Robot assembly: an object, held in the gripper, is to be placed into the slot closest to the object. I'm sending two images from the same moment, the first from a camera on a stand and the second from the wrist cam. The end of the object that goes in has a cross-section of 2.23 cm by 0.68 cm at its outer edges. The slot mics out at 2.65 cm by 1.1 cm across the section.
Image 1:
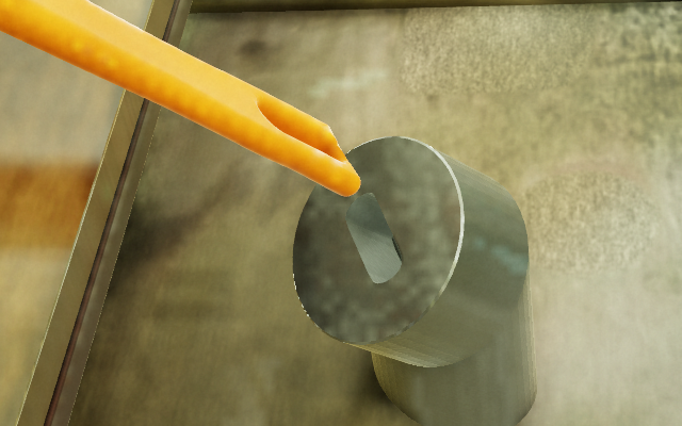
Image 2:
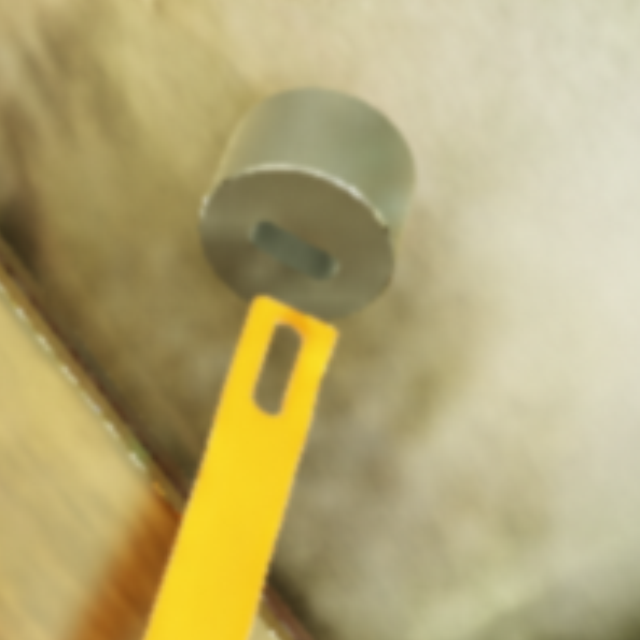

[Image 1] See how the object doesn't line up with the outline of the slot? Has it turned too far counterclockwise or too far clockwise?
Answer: counterclockwise

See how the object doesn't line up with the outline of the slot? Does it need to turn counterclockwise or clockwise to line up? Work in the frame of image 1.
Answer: clockwise

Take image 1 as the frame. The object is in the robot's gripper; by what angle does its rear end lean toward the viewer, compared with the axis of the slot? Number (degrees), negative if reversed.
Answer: 1

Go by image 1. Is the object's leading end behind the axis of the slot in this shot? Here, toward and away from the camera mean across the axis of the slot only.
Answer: no

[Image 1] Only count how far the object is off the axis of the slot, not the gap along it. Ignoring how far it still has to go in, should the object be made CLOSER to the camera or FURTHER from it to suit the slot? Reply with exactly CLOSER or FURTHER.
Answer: FURTHER

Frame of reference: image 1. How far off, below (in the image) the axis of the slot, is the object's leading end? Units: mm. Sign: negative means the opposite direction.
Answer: -13.6

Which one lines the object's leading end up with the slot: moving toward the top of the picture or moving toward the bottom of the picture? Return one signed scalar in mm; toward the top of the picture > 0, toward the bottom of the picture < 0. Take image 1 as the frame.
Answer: -13.6
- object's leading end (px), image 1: [339, 163]
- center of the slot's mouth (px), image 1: [373, 238]
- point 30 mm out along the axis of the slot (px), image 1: [298, 206]
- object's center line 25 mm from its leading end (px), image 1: [271, 130]
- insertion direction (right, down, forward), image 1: [0.62, 0.27, 0.73]
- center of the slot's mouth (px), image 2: [293, 252]
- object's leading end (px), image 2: [295, 314]
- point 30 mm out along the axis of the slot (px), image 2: [265, 334]
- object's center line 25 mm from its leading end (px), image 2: [270, 395]
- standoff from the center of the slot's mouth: 34.5 mm
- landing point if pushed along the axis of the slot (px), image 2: [329, 214]
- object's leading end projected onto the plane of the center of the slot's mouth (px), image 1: [424, 202]

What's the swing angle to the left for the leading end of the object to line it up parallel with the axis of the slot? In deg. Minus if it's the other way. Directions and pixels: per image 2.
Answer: -1
